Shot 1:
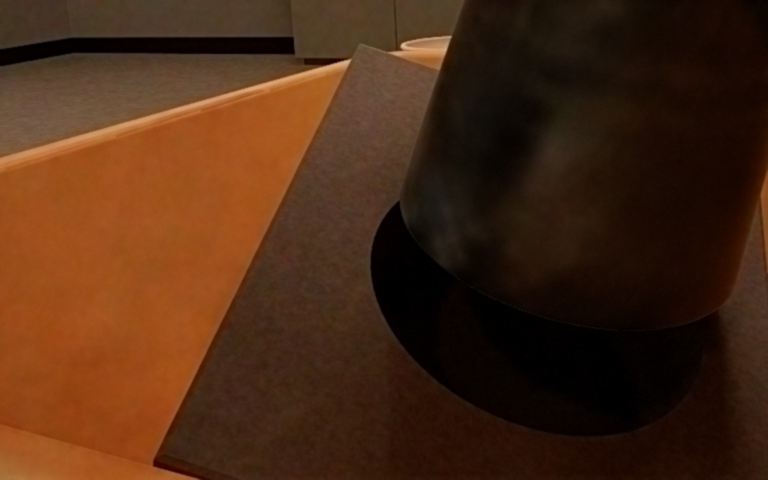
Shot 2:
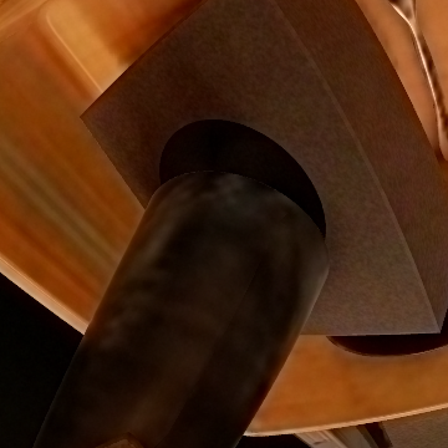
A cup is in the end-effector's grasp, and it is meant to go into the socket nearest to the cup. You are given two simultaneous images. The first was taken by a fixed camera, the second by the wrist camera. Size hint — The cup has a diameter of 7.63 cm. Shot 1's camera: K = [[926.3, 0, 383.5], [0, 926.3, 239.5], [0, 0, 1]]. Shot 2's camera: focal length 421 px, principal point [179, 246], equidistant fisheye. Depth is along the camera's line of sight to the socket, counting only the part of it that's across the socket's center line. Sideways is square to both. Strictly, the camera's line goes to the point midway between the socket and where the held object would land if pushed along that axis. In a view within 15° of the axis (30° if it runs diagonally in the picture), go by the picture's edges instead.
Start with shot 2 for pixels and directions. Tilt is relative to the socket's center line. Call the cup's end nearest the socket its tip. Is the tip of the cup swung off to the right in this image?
No.

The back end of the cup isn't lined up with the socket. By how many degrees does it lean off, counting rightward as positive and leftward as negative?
+12°

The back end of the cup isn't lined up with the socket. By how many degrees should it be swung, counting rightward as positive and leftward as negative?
-12°

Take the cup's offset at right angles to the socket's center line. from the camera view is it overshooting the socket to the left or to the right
to the right

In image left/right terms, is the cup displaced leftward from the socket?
No

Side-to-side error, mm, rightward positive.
10.2 mm

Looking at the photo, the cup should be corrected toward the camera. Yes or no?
Yes
